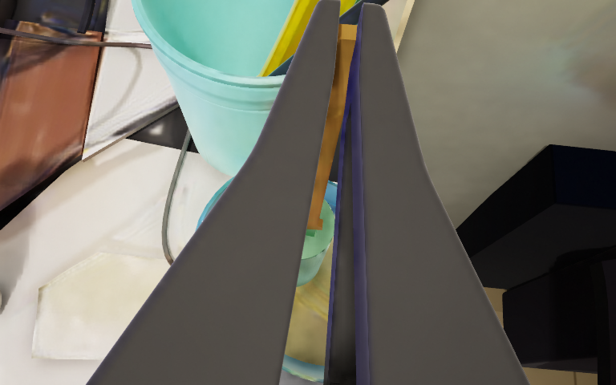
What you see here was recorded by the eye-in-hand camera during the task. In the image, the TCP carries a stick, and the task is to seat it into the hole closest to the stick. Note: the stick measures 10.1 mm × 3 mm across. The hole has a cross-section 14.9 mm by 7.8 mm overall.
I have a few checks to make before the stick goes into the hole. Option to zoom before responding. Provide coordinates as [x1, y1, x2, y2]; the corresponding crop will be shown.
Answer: [250, 190, 350, 290]
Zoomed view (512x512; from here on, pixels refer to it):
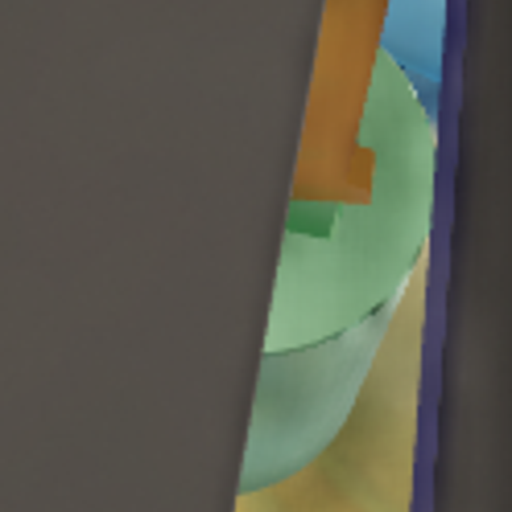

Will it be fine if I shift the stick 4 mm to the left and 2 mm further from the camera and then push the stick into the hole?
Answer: No. Twist the stick 9 degrees clockwise, as seen from its upper end. Then make that move, and push it straight in.
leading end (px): (301, 179)
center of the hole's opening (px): (246, 168)
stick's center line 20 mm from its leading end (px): (316, 89)
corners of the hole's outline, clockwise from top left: (157, 94), (359, 140), (336, 242), (132, 195)
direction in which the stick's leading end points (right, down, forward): [-0.05, 0.34, 0.94]
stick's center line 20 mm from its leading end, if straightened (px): (324, 91)
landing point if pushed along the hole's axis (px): (294, 203)
